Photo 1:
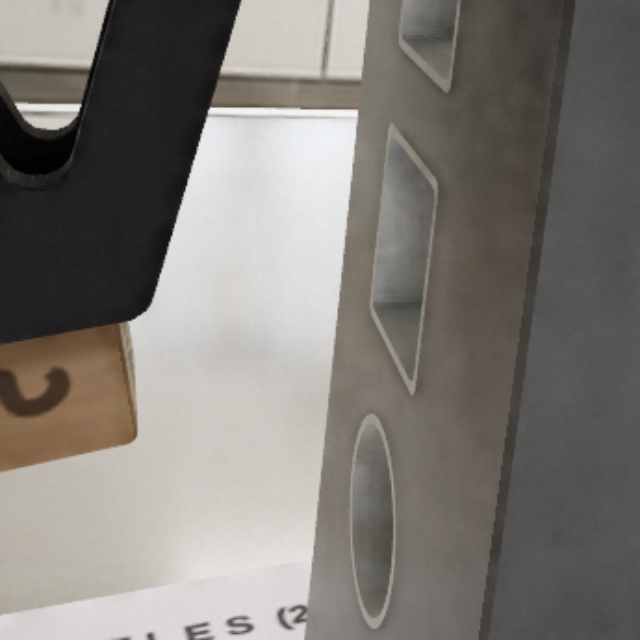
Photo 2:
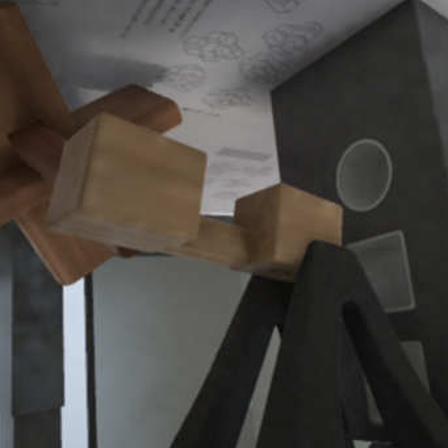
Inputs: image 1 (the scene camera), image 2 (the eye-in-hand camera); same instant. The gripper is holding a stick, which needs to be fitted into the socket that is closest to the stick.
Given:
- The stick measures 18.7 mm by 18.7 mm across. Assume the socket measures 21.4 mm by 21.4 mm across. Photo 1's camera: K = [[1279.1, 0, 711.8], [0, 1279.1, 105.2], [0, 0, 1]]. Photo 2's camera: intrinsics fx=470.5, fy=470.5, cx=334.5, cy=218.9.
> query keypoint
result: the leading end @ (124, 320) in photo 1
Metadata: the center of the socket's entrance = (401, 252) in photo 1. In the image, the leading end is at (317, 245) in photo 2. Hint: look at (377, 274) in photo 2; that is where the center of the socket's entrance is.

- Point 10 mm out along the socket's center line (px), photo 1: (306, 253)
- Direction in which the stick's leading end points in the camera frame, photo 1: [0.91, -0.14, 0.39]
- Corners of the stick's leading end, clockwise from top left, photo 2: (296, 219), (344, 205), (342, 276), (292, 283)
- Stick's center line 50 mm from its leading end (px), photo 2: (135, 191)
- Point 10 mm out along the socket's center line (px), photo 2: (356, 275)
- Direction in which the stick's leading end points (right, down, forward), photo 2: [0.69, 0.25, 0.68]
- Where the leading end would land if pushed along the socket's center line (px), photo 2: (380, 247)
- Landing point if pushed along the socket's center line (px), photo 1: (388, 313)
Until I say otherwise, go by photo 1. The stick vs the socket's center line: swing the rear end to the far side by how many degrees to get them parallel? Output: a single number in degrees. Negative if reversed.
-5
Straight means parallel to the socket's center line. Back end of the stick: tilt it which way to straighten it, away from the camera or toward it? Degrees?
Toward the camera, 5°
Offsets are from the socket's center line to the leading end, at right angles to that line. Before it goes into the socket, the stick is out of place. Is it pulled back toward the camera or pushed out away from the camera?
Pushed out
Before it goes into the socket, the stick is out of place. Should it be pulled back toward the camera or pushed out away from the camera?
Pulled back
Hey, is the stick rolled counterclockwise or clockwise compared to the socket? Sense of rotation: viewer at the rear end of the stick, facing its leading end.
Clockwise
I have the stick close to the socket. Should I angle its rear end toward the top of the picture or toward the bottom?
Top
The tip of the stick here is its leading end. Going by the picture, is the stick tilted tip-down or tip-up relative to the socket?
tip-up
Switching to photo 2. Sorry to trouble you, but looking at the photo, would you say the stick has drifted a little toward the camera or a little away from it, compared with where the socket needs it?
toward
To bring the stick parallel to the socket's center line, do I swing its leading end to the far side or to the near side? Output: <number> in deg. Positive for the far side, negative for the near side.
1
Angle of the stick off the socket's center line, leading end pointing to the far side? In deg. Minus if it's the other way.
-1
